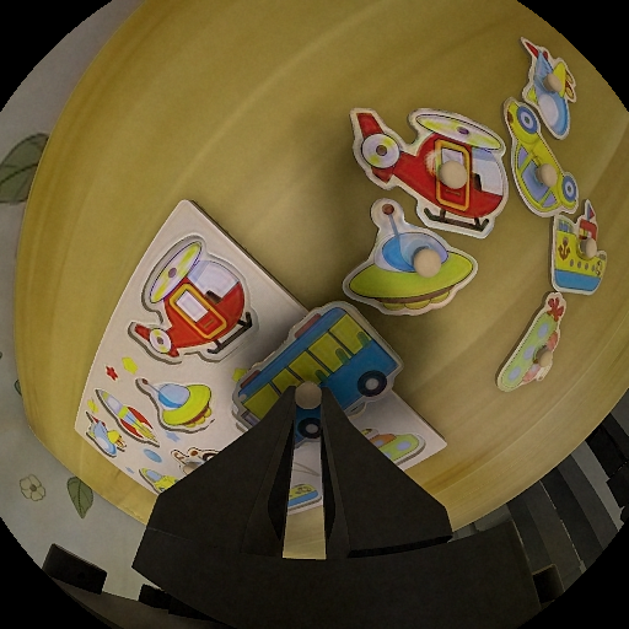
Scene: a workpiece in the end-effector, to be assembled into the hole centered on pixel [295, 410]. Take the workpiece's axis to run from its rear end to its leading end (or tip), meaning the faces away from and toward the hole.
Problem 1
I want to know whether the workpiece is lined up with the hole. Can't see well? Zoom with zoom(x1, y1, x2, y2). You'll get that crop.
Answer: zoom(130, 160, 470, 500)
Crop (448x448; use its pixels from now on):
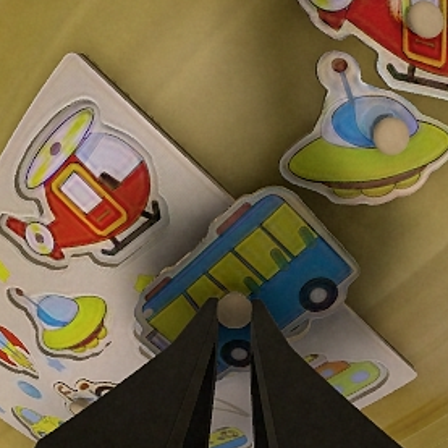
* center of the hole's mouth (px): (217, 330)
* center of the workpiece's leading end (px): (237, 300)
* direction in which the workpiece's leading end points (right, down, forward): [0.02, -0.23, 0.97]
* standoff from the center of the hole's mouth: 10.2 mm
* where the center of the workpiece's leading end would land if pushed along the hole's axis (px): (238, 283)
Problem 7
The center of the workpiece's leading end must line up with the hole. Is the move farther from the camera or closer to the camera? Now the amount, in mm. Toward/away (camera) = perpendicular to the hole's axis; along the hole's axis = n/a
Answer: 26.0 mm farther
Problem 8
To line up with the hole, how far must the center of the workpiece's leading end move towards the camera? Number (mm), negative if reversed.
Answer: -26.0
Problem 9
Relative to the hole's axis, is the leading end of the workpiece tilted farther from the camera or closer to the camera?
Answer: farther
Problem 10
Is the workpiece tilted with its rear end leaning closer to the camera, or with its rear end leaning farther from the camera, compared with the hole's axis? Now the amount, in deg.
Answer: 9° closer
